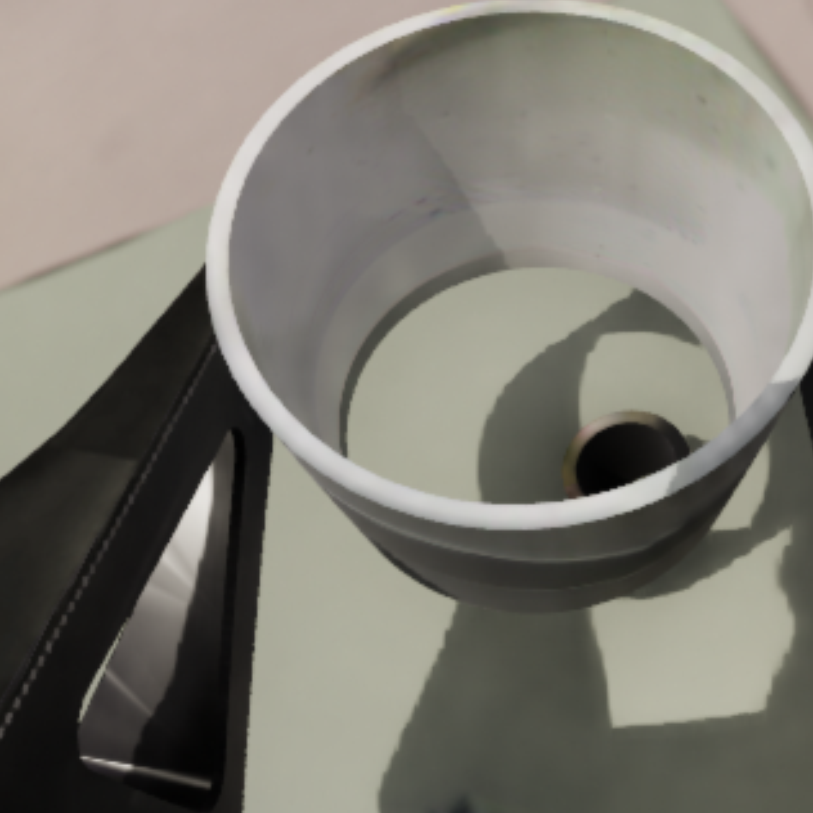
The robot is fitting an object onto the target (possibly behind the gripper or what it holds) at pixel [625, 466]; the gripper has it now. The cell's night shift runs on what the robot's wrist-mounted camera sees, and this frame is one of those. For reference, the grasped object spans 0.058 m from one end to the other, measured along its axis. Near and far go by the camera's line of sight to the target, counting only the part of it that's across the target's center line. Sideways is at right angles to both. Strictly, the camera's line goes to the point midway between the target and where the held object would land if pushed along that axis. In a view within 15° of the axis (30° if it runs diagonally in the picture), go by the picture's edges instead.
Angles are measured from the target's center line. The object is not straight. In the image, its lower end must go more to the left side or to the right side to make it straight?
right
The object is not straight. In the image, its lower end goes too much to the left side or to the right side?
left
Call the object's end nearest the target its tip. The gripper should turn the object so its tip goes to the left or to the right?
So the tip goes to the right.
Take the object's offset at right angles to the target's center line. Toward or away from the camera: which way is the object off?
Away from the camera
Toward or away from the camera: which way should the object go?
Toward the camera
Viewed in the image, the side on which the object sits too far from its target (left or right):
Left
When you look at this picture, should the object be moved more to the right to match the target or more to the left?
right
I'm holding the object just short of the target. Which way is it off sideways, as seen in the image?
Left.
